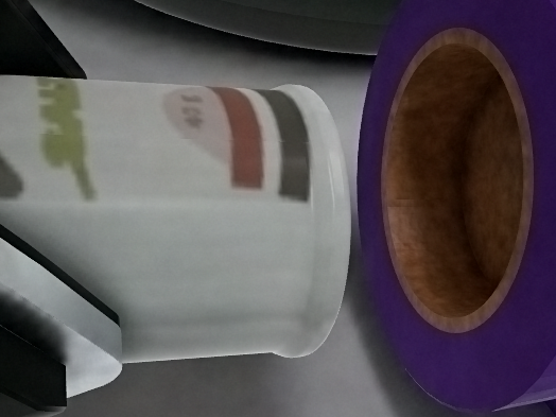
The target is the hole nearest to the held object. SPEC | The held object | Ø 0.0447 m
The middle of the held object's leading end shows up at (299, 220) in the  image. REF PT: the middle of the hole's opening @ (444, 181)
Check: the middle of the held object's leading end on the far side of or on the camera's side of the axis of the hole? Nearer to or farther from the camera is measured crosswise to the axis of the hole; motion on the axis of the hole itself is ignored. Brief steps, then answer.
Leading end at (299, 220), hole at (444, 181)
Gap along the axis ≈ 23.4 mm
Pushed straight in, it lands at (424, 219)
Its miss has a component of 19.7 px away from the camera
Scale that way ≈ 2.64 px/mm
Offset = 19.7 / 2.64 = 7.5 mm
Answer: far side
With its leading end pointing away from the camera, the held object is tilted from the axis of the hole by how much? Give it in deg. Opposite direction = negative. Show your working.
If it were straight, the held object would be seen about 72° from end-on
It's seen about 71° from end-on
Its rear end leans 72 - 71 = 1° towards the camera, so its leading end points away from the camera
Answer: 1
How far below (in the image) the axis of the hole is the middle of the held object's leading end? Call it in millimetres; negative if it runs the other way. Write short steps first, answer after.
Leading end at (299, 220), hole at (444, 181)
Gap along the axis ≈ 23.4 mm
Pushed straight in, it lands at (424, 219)
Its miss has a component of 37.5 px down in the image
Scale that way ≈ 5.5 px/mm
Offset = 37.5 / 5.5 = 6.8 mm
Answer: 6.8
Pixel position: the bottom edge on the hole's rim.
(444, 316)
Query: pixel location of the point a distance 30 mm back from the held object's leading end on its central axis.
(91, 222)
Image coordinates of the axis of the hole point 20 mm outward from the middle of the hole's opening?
(335, 179)
